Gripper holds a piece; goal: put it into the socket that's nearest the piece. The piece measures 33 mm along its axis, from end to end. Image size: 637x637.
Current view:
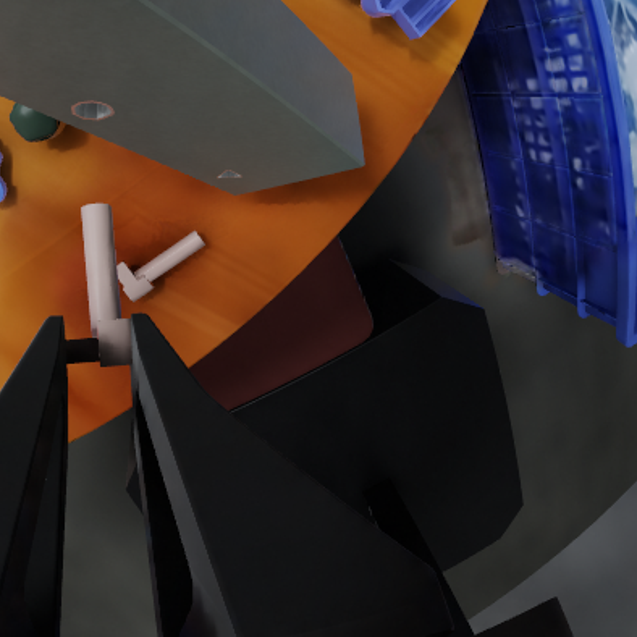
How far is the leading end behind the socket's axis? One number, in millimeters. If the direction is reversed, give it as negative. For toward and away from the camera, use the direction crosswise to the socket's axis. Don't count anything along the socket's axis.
2.2
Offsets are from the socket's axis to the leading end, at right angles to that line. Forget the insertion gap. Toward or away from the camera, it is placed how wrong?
Too far away from the camera
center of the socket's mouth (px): (92,110)
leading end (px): (96,207)
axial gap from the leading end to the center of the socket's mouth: 20.9 mm
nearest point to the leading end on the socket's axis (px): (87,204)
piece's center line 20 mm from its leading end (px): (104,303)
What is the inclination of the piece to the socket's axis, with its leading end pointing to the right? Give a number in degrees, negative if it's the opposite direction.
-7.4
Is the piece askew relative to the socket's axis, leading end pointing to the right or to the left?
left
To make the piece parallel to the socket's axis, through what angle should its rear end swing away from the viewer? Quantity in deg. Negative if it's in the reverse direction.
-0.6
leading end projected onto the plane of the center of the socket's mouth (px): (100,115)
